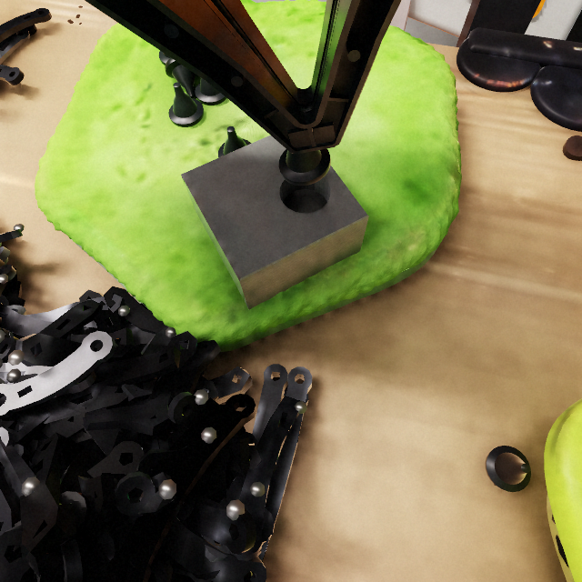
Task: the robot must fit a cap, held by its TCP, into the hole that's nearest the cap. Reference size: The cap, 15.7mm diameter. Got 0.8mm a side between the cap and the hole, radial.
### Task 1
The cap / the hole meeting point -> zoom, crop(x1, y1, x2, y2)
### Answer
crop(230, 120, 370, 260)
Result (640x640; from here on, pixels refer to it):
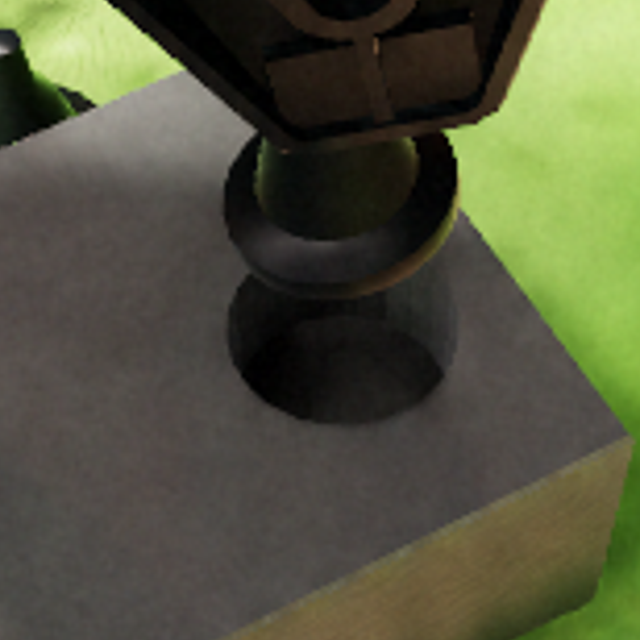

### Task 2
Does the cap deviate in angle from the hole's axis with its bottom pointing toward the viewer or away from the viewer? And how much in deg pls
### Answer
0.6° toward

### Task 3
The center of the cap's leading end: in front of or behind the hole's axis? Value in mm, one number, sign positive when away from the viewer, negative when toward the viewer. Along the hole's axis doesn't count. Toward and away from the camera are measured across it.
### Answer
-1.5

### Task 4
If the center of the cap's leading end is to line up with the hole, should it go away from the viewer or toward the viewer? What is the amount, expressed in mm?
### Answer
1.5 mm away

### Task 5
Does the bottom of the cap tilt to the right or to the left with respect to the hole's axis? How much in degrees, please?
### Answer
9.4° right

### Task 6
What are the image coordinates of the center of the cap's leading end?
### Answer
(345, 213)

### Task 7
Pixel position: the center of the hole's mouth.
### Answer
(342, 327)

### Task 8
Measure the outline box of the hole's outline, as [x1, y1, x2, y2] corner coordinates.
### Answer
[226, 233, 459, 425]

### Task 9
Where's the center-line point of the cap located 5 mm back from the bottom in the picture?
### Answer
(333, 162)

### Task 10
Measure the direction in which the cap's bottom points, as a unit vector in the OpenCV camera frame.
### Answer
[0.19, 0.40, 0.90]

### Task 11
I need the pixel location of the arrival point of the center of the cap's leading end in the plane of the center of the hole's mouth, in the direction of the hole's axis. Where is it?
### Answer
(344, 343)
